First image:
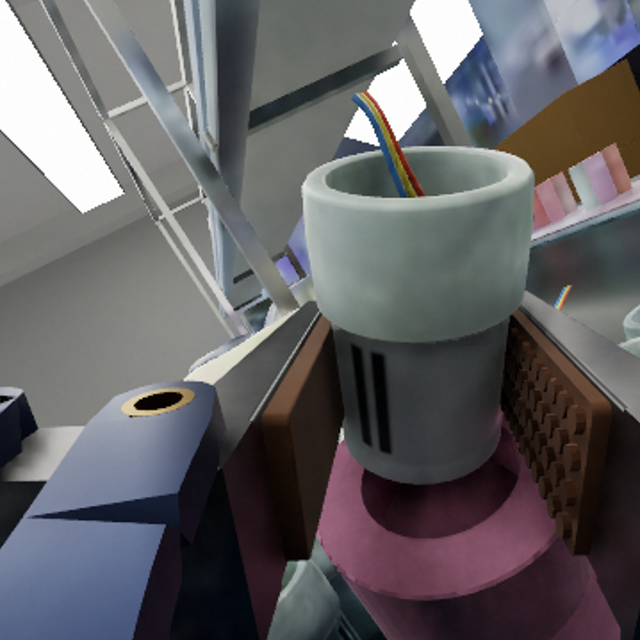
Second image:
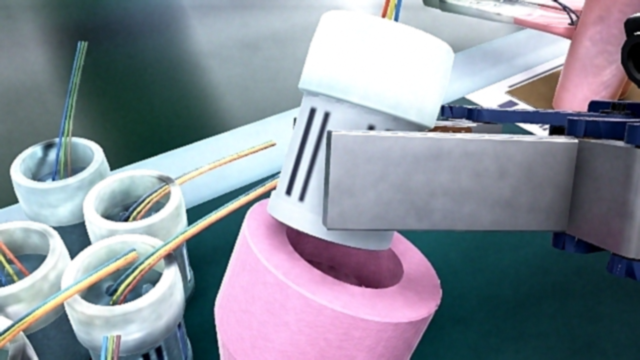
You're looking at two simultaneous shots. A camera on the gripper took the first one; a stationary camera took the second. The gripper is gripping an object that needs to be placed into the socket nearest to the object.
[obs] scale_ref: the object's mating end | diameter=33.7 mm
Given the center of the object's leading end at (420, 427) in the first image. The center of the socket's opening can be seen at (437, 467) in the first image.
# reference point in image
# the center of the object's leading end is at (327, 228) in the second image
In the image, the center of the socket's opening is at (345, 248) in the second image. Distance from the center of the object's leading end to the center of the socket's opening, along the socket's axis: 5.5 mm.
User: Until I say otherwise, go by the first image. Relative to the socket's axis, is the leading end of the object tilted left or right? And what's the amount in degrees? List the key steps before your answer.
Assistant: Leading end at (420, 427)
50 mm back along its center line: (416, 186)
If it were straight, that would be at (332, 204)
The difference has a component of 84.4 px right
At about 6.44 px/mm, that's 84.4 / 6.44 = 13.1 mm
Its tail end leans asin(13.1 / 50) = 15° that way, so its leading end points left
Final answer: 15 degrees left

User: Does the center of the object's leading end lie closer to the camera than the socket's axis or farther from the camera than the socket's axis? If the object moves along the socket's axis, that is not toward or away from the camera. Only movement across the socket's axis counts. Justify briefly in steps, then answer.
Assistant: The first image: leading end at (420, 427), socket at (437, 467)
The second image: leading end at (327, 228), socket at (345, 248)
Let g be the gap along the axis, d the offset away from the first image's camera, and s the offset to the right in the first image
s ≈ 0.0 mm
In the first image it looks 9.4 mm out along the axis: 0.69 g + 0.72 d = 9.4
In the second image it looks 2.9 mm out along the axis: 0.89 g - 0.26 d + 0.37 s = 2.9
Solving: g = 5.5 mm, d = 7.8 mm
Final answer: farther
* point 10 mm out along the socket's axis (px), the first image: (424, 435)
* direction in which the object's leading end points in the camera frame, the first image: [0.06, 0.79, 0.61]
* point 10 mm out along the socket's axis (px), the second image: (359, 217)
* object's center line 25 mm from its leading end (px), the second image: (356, 137)
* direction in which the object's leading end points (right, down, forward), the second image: [-0.29, 0.95, 0.11]
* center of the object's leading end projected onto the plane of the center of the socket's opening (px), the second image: (320, 245)
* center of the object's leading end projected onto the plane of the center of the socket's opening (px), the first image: (427, 444)

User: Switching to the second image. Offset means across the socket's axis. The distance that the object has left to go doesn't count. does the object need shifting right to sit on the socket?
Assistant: yes
